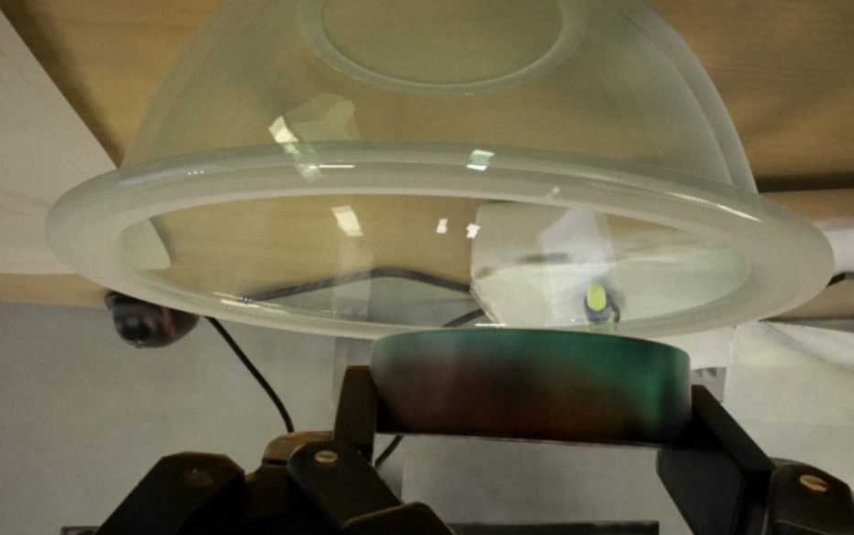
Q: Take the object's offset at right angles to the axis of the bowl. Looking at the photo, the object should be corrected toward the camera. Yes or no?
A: No
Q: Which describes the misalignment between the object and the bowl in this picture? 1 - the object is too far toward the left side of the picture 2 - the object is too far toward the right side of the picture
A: 2
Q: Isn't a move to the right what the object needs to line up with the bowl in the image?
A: No
